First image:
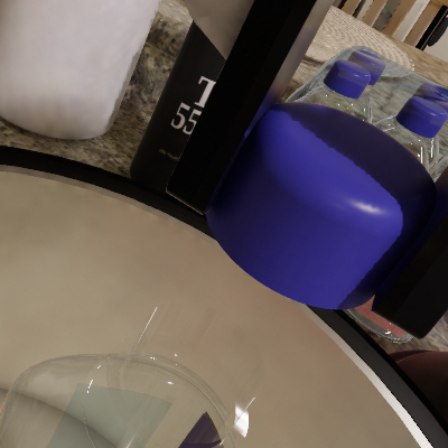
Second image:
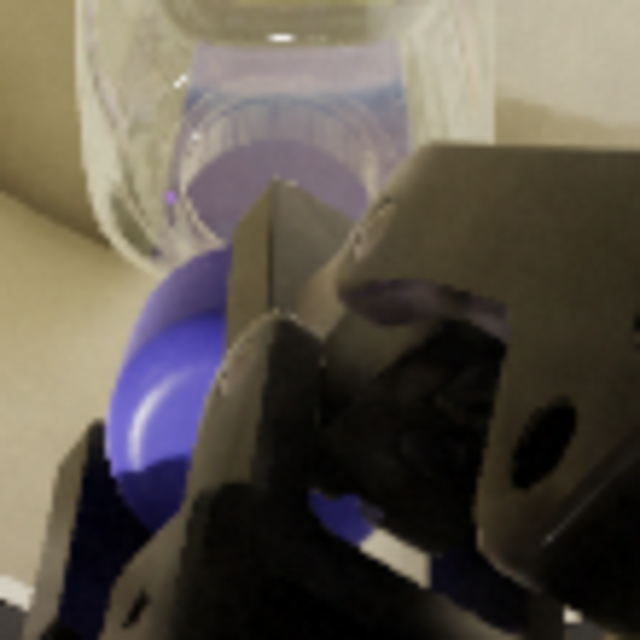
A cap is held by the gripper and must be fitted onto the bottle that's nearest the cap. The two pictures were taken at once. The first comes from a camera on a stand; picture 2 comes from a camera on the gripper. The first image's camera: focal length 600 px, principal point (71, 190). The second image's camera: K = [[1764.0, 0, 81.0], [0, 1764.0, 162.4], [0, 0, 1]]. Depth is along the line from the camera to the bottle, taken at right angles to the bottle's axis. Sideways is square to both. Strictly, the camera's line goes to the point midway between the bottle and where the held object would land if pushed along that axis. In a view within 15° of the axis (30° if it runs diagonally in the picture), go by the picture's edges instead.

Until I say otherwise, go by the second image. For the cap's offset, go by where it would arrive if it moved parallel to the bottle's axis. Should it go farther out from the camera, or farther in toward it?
Farther in toward the camera, 2.3 mm.

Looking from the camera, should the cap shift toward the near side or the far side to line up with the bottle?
Near side

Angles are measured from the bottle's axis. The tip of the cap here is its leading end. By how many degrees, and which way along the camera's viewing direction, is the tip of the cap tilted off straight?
2° away from the camera

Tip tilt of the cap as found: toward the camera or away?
As found, the tip is tilted 2° away from the camera.

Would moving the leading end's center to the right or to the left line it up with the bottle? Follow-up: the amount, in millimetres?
Left, 0.2 mm

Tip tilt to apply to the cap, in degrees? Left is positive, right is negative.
+4°

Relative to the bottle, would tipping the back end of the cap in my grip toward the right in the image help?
Yes
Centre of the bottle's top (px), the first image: (205, 348)
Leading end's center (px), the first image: (289, 238)
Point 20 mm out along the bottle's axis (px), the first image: (251, 278)
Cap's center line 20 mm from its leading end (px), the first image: (352, 147)
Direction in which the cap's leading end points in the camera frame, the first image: [-0.26, 0.75, 0.61]
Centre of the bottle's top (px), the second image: (275, 234)
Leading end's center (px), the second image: (270, 370)
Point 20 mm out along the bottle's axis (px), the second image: (271, 308)
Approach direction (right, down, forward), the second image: [0.12, -0.39, 0.91]
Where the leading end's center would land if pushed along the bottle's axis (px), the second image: (276, 250)
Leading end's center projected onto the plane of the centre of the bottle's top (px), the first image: (215, 350)
